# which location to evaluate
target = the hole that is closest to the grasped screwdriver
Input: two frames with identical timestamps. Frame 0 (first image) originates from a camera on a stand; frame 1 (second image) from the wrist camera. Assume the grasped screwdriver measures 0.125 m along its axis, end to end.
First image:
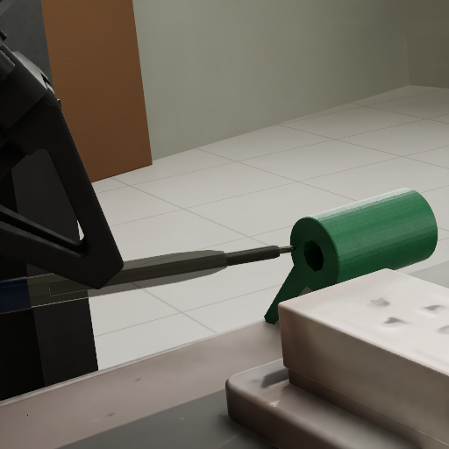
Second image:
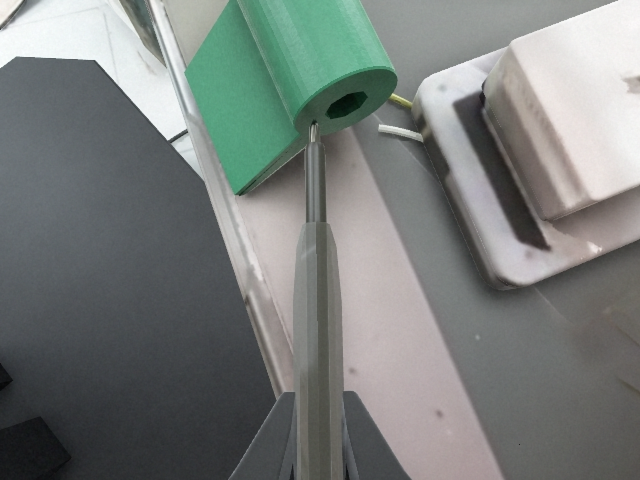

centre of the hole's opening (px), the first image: (313, 255)
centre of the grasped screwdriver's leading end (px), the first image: (297, 247)
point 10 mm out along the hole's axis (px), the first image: (293, 262)
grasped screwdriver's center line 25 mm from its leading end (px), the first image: (237, 257)
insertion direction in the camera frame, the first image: [0.82, -0.24, 0.51]
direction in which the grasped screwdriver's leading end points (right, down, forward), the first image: [0.97, -0.16, 0.17]
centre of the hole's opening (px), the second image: (346, 105)
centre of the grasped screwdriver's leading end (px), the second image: (314, 117)
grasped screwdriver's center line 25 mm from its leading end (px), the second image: (315, 206)
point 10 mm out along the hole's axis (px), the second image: (361, 136)
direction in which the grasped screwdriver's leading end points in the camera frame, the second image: [-0.02, -0.98, 0.17]
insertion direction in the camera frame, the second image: [-0.40, -0.90, 0.16]
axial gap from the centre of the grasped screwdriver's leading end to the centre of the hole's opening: 0.4 mm
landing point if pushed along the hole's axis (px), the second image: (313, 116)
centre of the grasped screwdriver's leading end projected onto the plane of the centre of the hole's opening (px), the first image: (298, 247)
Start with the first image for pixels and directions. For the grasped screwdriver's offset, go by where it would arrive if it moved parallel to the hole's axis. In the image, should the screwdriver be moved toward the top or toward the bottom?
Bottom
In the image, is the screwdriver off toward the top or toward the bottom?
Top
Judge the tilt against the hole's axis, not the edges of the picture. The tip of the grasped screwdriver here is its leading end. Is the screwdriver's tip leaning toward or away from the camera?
It's leaning toward the camera.
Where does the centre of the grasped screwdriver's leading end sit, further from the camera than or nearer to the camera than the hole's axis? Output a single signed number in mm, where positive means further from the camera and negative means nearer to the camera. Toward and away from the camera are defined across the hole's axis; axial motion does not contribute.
+8.5
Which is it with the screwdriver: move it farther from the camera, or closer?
Move it closer to the camera, 8.5 mm.
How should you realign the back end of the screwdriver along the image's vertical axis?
Tilt it down
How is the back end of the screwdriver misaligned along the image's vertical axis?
Tilted up
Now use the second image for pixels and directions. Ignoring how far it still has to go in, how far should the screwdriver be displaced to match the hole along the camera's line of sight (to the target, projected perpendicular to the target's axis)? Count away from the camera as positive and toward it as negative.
+3.7 mm
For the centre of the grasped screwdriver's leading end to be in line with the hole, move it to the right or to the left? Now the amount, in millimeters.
9.2 mm right
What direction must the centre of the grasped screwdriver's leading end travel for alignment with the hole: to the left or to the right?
right
